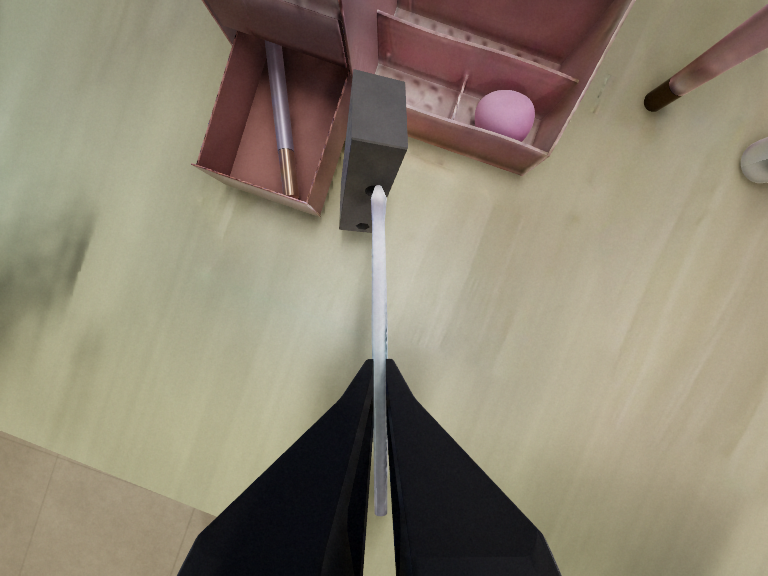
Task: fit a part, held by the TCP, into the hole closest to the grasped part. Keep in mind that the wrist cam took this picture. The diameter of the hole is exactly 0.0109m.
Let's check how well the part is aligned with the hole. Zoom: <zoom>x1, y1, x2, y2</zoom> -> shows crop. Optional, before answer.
<zoom>350, 170, 450, 270</zoom>
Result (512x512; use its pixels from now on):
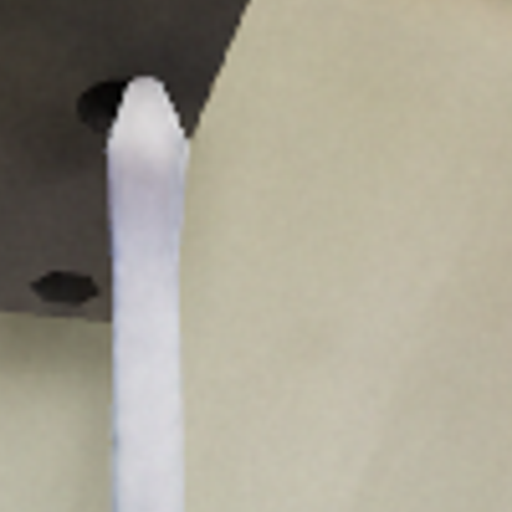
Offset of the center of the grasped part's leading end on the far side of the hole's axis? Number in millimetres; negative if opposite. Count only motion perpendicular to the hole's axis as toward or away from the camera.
-6.8
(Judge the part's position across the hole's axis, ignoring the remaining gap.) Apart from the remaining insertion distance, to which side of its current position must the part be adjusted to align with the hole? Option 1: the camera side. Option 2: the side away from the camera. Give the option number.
2
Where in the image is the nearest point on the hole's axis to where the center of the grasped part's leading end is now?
(123, 127)
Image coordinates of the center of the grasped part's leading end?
(145, 89)
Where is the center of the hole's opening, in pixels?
(123, 109)
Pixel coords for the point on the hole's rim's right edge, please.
(170, 109)
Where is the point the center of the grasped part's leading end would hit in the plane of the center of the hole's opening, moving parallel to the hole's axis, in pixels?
(145, 70)
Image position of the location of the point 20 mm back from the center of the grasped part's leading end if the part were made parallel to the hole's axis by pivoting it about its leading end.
(146, 253)
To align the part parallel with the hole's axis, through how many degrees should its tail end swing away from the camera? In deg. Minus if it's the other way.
4
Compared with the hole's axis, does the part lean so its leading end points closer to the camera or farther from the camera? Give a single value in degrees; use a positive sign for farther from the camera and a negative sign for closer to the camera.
4
